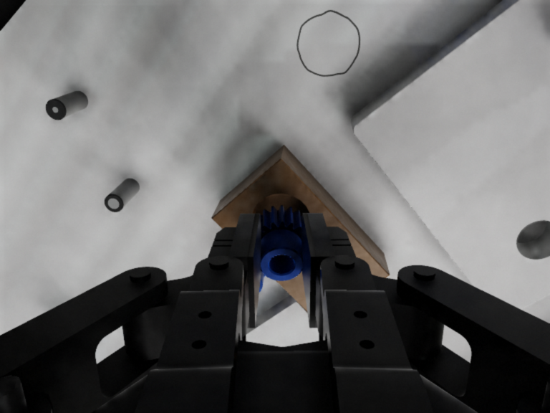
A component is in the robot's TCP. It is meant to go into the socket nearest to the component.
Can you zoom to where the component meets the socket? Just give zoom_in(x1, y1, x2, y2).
zoom_in(210, 160, 330, 280)
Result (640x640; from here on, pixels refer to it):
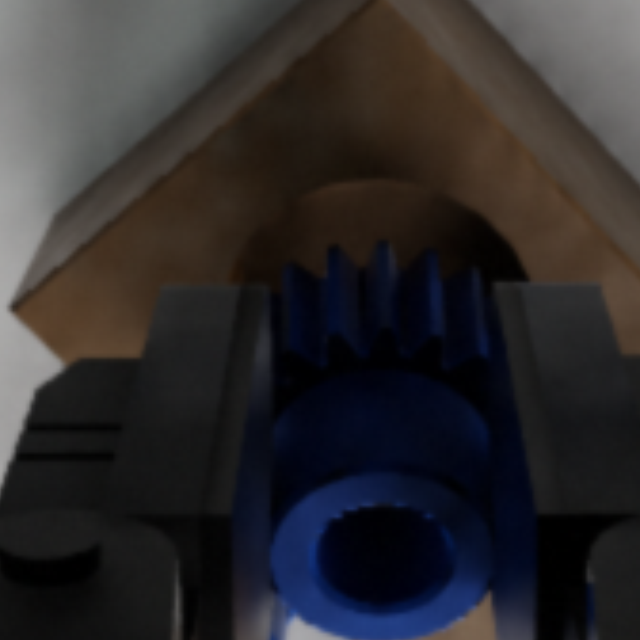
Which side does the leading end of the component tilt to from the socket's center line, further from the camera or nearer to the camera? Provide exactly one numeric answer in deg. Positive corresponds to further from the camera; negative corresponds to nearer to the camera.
-10
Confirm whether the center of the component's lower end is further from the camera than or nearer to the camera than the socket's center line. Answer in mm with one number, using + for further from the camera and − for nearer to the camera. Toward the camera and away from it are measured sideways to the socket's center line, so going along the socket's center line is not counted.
0
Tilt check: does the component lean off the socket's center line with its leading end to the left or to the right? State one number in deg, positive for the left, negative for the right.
6
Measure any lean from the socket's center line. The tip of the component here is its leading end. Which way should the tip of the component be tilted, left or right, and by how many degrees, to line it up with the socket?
Right, 6 degrees
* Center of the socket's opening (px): [379, 327]
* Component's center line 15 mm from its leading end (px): [380, 504]
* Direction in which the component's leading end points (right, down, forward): [-0.01, -0.56, 0.83]
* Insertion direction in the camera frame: [0.08, -0.40, 0.91]
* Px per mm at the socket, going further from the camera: 12.3
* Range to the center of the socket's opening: 18.1 cm
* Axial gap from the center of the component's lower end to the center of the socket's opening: 6 mm
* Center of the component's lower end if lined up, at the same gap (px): [373, 362]
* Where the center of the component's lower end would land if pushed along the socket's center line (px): [381, 334]
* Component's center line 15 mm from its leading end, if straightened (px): [360, 469]
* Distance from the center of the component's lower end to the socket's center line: 1 mm
